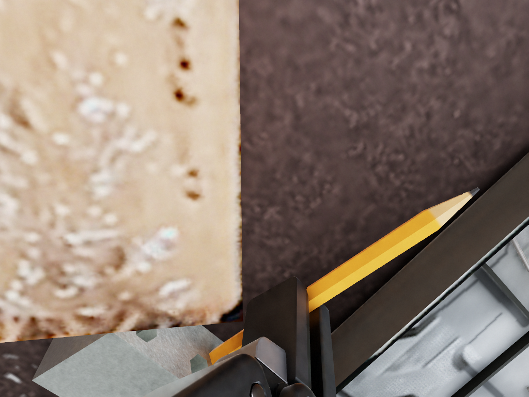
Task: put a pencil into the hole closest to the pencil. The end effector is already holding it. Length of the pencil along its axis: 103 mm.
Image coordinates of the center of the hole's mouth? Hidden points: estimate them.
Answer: (199, 367)
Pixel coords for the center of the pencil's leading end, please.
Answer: (216, 359)
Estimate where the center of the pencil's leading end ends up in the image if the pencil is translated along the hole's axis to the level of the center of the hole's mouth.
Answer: (212, 361)
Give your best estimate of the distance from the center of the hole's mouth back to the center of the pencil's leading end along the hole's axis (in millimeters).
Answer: 2.2 mm
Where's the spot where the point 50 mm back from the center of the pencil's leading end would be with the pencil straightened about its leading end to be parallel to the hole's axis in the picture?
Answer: (331, 306)
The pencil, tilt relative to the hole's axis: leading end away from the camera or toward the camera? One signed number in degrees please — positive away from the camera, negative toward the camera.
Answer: -12
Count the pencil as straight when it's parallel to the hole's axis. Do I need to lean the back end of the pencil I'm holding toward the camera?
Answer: Yes.
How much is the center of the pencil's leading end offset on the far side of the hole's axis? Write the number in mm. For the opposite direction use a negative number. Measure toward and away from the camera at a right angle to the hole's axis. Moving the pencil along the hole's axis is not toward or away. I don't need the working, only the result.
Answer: 6.7
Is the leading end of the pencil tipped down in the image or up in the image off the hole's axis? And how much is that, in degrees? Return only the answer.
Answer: Down, 7 deg
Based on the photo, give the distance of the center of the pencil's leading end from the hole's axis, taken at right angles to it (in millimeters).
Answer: 6.7 mm
